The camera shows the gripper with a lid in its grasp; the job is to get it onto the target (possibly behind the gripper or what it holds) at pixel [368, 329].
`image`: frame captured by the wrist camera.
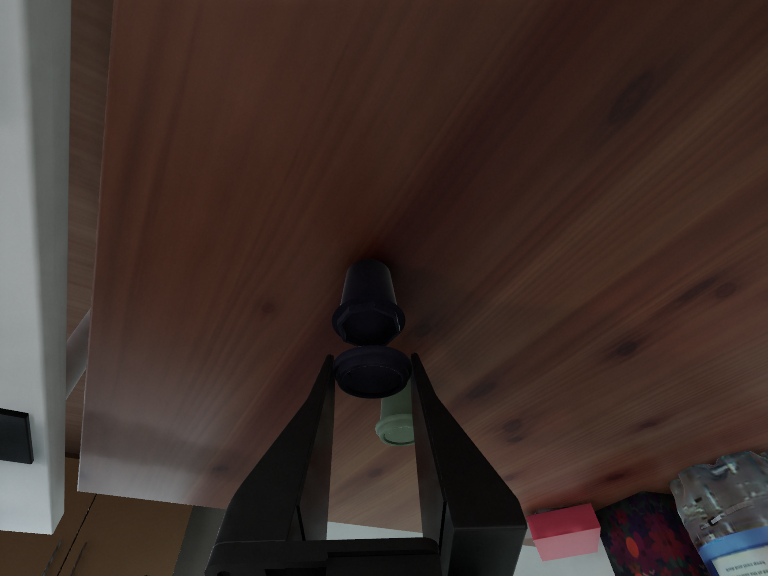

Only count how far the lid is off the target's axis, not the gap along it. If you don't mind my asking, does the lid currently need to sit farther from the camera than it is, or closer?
closer
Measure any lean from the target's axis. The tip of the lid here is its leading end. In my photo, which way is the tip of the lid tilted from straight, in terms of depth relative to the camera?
Toward the camera
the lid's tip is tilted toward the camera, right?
yes
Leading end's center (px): [372, 368]
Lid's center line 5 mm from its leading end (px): [372, 377]
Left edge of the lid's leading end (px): [332, 368]
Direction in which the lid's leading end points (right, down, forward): [-0.02, -0.73, 0.69]
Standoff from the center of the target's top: 18.3 mm
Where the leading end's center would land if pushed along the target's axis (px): [372, 336]
